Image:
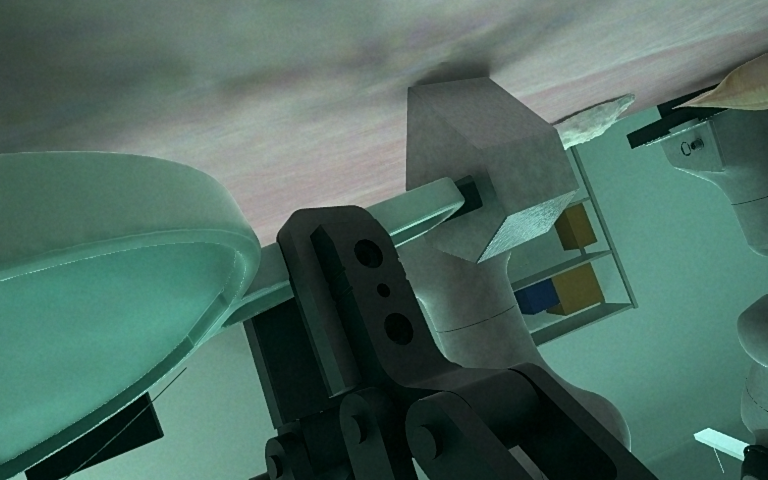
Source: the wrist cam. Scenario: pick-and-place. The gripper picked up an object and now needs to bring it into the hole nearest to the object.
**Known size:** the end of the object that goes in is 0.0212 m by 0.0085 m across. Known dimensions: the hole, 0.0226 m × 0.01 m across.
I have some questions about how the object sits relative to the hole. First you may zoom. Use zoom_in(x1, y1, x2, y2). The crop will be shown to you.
zoom_in(350, 110, 510, 270)
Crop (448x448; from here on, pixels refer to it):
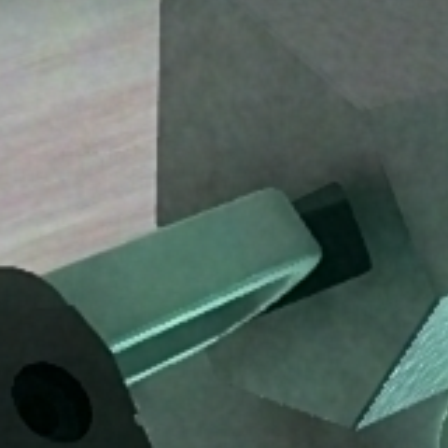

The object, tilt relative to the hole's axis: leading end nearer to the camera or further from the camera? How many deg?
5 degrees further

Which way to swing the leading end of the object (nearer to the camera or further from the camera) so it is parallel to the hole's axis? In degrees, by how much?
5 degrees nearer

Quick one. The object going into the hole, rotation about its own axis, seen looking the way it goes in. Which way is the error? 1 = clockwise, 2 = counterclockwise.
2

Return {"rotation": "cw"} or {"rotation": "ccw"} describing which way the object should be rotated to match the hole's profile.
{"rotation": "cw"}

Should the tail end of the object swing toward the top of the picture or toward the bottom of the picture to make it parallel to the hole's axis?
up

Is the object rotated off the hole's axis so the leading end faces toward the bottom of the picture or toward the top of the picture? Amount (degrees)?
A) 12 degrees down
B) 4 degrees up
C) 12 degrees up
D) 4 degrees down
B

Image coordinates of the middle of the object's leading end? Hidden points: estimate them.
(275, 252)

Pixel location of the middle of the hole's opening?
(283, 256)

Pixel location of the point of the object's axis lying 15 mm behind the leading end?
(187, 291)

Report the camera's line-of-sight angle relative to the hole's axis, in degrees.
44

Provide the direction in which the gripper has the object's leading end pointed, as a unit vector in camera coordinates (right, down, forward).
[0.67, -0.31, 0.68]

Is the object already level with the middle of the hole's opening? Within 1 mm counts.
yes

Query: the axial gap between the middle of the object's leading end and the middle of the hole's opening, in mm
1

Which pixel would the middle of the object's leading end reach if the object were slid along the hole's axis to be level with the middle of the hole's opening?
(279, 251)

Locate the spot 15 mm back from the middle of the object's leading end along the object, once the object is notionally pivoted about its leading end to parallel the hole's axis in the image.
(176, 285)
